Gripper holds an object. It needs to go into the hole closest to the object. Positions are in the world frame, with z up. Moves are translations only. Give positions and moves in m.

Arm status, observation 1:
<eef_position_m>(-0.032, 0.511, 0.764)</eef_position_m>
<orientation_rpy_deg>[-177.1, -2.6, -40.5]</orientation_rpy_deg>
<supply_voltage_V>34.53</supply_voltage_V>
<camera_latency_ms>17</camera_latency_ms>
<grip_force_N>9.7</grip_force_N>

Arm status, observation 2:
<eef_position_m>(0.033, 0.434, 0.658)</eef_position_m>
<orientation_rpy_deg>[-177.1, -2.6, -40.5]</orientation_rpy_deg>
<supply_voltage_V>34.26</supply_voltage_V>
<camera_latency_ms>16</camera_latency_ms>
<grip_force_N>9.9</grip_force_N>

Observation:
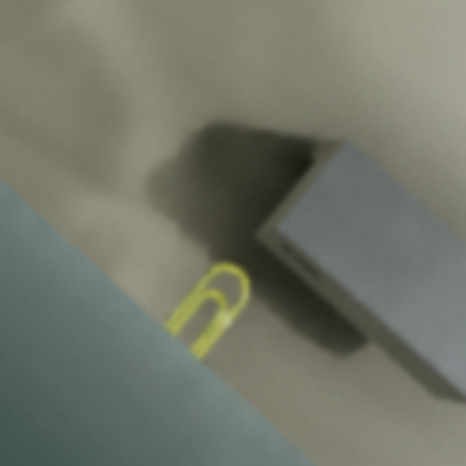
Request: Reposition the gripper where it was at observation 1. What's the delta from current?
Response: (-0.065, 0.077, 0.106)
